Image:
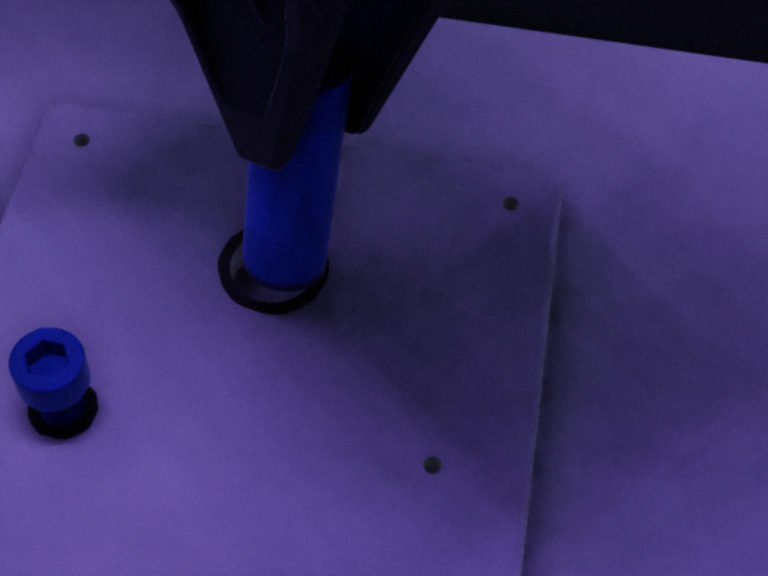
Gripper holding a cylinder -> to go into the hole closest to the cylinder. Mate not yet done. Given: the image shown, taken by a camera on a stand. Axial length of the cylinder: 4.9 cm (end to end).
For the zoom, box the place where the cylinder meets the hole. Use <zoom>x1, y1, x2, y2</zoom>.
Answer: <zoom>150, 110, 460, 420</zoom>
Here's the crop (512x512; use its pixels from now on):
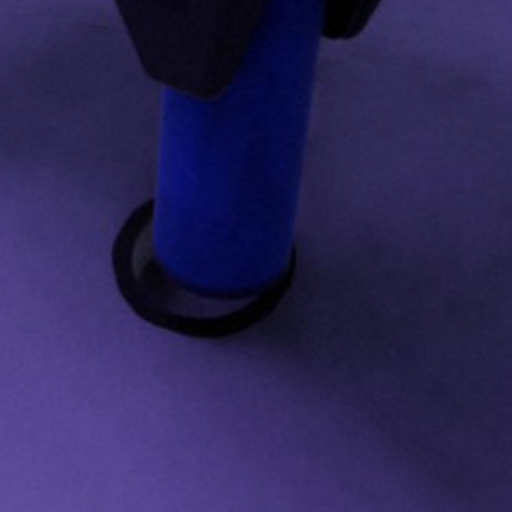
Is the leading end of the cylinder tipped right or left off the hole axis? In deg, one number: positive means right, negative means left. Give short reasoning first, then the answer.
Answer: Leading end at (221, 250)
20 mm back along its center line: (234, 127)
If it were straight, that would be at (216, 148)
The difference has a component of 18.8 px right
At about 9.23 px/mm, that's 18.8 / 9.23 = 2.0 mm
Its top leans asin(2.0 / 20) = 6° that way, so its leading end points left
Answer: -6
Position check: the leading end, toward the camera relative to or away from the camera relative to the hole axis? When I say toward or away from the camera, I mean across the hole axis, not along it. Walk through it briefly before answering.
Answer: Leading end at (221, 250), hole at (203, 257)
Gap along the axis ≈ 7.9 mm
Pushed straight in, it lands at (223, 287)
Its miss has a component of 30.9 px toward the camera
Scale that way ≈ 7.03 px/mm
Offset = 30.9 / 7.03 = 4.4 mm
Answer: toward
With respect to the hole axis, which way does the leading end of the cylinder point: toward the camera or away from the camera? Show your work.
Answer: Leading end at (221, 250)
20 mm back along its center line: (234, 127)
If it were straight, that would be at (216, 148)
The difference has a component of 22.1 px away from the camera
At about 7.43 px/mm, that's 22.1 / 7.43 = 3.0 mm
Its top leans asin(3.0 / 20) = 9° that way, so its leading end points toward the camera
Answer: toward
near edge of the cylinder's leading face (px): (225, 303)
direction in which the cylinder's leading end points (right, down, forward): [-0.12, 0.66, 0.74]
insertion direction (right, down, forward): [-0.04, 0.54, 0.84]
